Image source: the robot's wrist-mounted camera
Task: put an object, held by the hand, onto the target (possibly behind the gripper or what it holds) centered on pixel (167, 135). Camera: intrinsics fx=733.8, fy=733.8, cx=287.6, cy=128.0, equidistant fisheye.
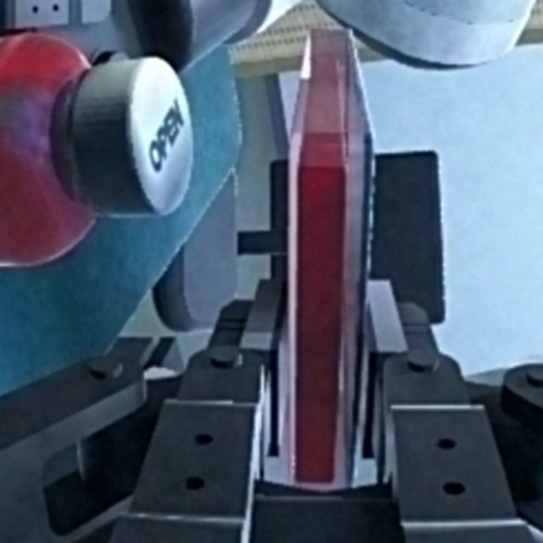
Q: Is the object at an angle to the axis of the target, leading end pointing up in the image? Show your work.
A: Leading end at [301, 226]
10 mm back along its center line: [339, 226]
If it were straight, that would be at [339, 224]
The difference has a component of 2.9 px down in the image
At about 3.82 px/mm, that's 2.9 / 3.82 = 0.8 mm
Its tail end leans asin(0.8 / 10) = 5° that way, so its leading end points up in the image
Final answer: Yes
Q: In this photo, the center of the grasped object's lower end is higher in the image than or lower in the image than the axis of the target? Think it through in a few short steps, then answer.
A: Leading end at [301, 226], target at [167, 135]
Gap along the axis ≈ 34.9 mm
Pushed straight on, it lands at [177, 230]
Its miss has a component of 95.0 px down in the image
Scale that way ≈ 3.67 px/mm
Offset = 95.0 / 3.67 = 25.9 mm
Final answer: Lower
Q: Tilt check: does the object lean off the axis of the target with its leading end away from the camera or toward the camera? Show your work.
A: If it were straight, the object would be seen about 78° from end-on
It's seen about 88° from end-on
Its tail end leans 88 - 78 = 10° away from the camera, so its leading end points toward the camera
Final answer: Toward
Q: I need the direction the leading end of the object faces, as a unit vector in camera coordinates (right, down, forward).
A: [-1.00, -0.02, 0.05]
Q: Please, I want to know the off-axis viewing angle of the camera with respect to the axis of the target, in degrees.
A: 68 degrees
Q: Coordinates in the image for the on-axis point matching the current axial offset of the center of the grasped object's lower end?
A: [292, 126]
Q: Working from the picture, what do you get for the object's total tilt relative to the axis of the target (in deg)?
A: 11 degrees
